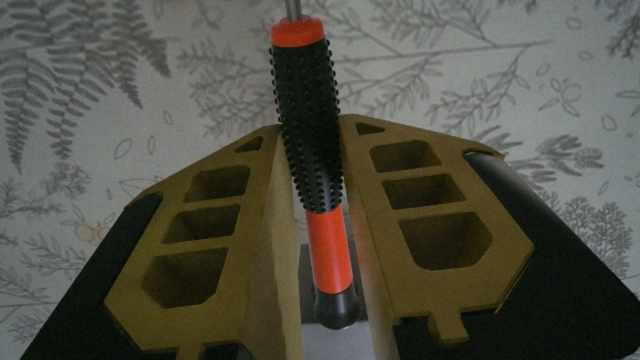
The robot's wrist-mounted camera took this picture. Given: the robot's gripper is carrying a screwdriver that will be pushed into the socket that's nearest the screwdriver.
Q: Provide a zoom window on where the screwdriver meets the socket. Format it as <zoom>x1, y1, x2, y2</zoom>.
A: <zoom>240, 140, 450, 350</zoom>
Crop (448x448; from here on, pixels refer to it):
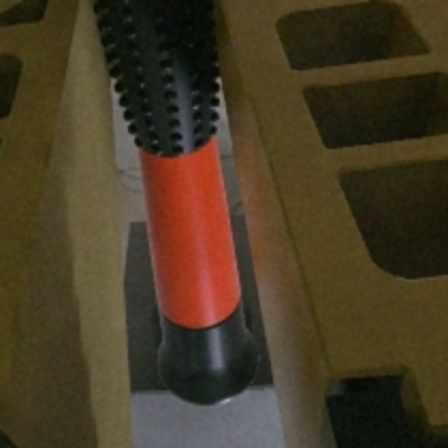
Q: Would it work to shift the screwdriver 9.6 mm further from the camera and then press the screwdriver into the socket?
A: No. Tilt the screwdriver's tail end 3.0° further from the camera, pivoting on its leading end. Then make that move, and guide it straight in.
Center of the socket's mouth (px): (200, 320)
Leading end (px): (209, 365)
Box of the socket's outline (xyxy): [149, 281, 252, 363]
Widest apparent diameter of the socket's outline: 103 px
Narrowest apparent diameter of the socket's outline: 81 px
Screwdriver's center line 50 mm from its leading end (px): (172, 119)
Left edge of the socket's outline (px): (149, 328)
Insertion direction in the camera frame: [0.13, 0.82, 0.55]
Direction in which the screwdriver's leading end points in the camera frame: [0.11, 0.79, 0.60]
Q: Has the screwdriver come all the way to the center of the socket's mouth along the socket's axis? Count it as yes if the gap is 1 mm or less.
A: Yes
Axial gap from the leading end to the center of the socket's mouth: 0.5 mm
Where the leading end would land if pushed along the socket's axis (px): (209, 367)
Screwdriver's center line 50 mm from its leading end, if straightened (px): (168, 106)
